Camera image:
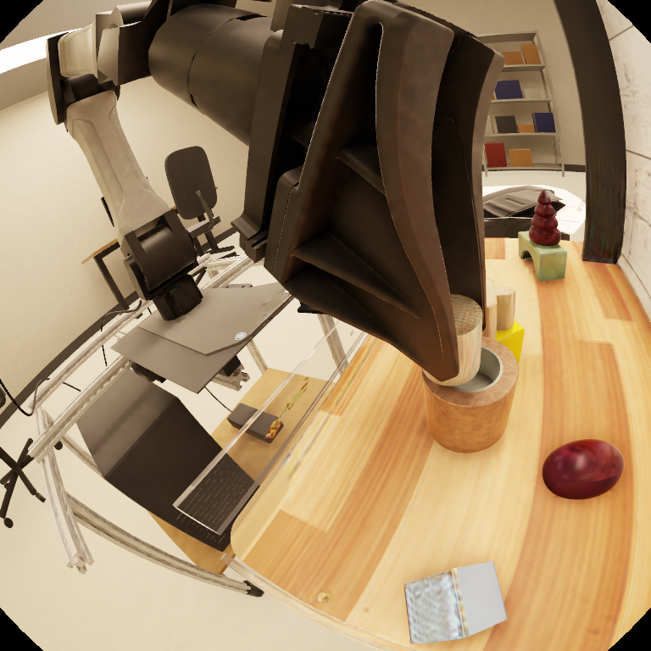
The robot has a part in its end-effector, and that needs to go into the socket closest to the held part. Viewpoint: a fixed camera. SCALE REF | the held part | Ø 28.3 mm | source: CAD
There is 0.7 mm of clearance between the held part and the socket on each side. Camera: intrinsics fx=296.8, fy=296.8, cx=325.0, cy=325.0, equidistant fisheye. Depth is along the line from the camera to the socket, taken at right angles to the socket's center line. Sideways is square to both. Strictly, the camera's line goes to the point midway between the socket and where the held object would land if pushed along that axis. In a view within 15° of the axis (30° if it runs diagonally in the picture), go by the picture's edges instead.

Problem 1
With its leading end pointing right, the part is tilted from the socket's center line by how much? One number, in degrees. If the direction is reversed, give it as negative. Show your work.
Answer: Leading end at (451, 362)
10 mm back along its center line: (450, 348)
If it were straight, that would be at (450, 346)
The difference has a component of 0.2 px right
At about 2.16 px/mm, that's 0.2 / 2.16 = 0.1 mm
Its top leans asin(0.1 / 10) = 1° that way, so its leading end points left
So: -1
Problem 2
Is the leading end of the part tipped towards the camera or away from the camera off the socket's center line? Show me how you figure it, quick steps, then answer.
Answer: If it were straight, the part would be seen about 46° from end-on
It's seen about 42° from end-on
Its top leans 46 - 42 = 4° towards the camera, so its leading end points away from the camera
So: away
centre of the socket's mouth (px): (470, 366)
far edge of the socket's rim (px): (469, 346)
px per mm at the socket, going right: 2.0
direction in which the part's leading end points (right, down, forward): [0.31, 0.75, 0.58]
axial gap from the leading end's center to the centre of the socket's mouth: 3.2 mm
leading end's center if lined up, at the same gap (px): (470, 361)
